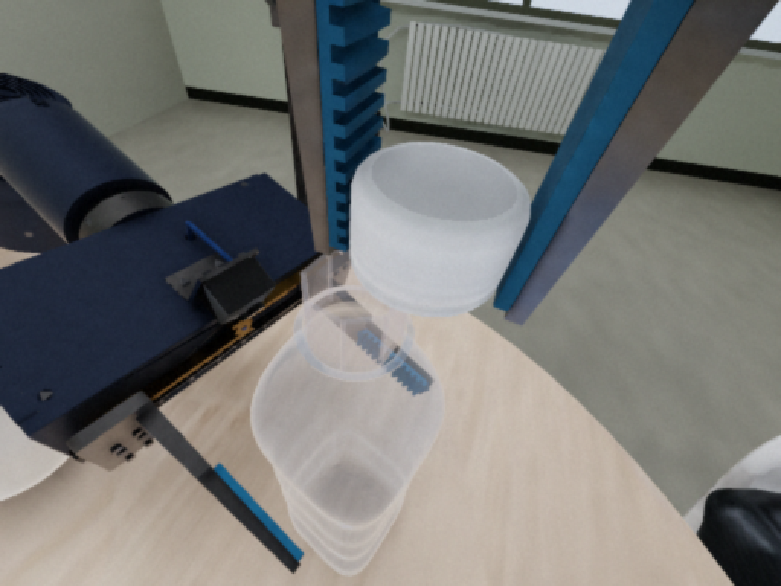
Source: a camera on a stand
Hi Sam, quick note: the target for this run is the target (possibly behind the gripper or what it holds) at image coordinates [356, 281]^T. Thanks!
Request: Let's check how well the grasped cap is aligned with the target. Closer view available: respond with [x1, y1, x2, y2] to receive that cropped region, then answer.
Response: [270, 40, 640, 410]
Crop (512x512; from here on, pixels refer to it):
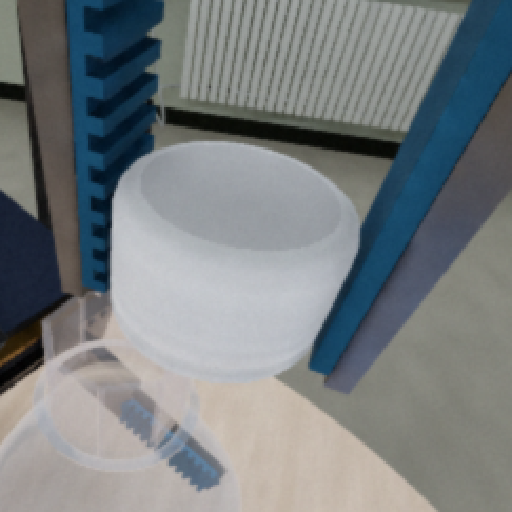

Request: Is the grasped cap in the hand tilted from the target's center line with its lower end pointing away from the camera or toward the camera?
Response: away

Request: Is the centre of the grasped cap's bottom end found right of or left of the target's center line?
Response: right

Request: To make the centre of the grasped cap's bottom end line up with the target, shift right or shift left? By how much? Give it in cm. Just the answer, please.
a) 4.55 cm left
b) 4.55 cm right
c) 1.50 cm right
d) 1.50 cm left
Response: d

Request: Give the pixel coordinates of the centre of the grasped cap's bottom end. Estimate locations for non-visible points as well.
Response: (211, 312)

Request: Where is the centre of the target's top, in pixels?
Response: (119, 334)

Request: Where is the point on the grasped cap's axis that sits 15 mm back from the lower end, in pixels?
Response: (230, 234)

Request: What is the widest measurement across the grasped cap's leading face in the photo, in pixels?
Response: 195

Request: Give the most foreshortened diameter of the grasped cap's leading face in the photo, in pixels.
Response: 132

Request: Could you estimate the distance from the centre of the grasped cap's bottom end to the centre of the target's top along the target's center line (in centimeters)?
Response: 0.76

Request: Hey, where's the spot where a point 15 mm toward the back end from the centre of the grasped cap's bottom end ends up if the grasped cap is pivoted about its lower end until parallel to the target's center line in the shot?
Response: (229, 231)

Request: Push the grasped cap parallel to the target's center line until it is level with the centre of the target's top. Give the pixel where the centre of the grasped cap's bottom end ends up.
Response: (204, 346)
